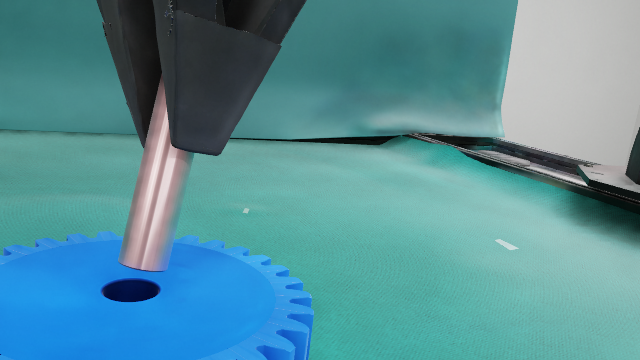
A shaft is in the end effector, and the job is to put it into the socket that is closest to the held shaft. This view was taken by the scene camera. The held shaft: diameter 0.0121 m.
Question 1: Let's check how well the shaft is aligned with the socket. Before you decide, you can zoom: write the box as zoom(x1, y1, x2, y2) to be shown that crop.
zoom(10, 100, 270, 360)
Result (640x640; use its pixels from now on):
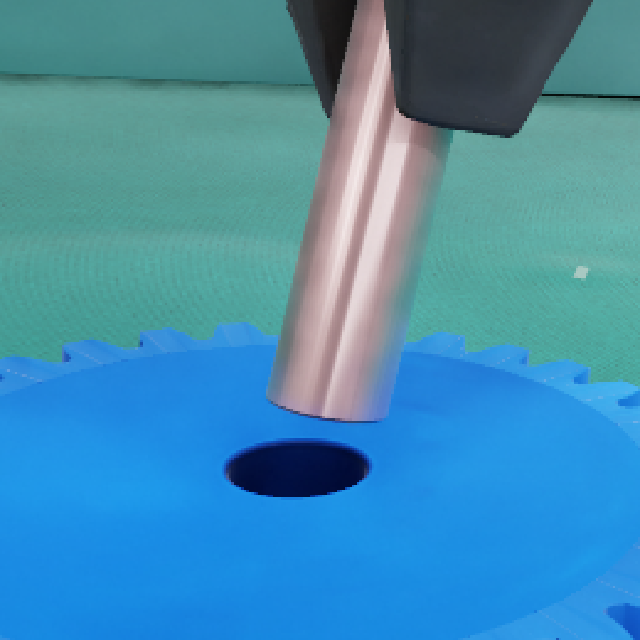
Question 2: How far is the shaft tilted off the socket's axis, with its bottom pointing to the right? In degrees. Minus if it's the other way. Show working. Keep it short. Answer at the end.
Bottom at (326, 408)
30 mm back along its center line: (393, 121)
If it were straight, that would be at (340, 118)
The difference has a component of 54.9 px to the right
At about 10.5 px/mm, that's 54.9 / 10.5 = 5.2 mm
Its top leans asin(5.2 / 30) = 10° that way, so its bottom points to the left
Answer: -10
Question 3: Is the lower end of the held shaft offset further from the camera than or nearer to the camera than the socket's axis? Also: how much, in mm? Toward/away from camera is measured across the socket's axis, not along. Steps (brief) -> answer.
Bottom at (326, 408), socket at (298, 466)
Gap along the axis ≈ 9.7 mm
Pushed straight in, it lands at (322, 496)
Its miss has a component of 30.6 px nearer to the camera
Scale that way ≈ 4.15 px/mm
Offset = 30.6 / 4.15 = 7.4 mm
Answer: Nearer, 7.4 mm
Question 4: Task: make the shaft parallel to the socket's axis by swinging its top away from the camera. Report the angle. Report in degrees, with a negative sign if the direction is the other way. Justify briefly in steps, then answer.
If it were straight, the shaft would be seen about 68° from end-on
It's seen about 78° from end-on
Its top leans 78 - 68 = 10° further from the camera, so its bottom points nearer to the camera
Answer: -10
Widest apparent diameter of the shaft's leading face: 123 px
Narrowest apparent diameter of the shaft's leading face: 25 px
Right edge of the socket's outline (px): (366, 465)
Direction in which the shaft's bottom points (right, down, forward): [-0.23, 0.97, 0.00]
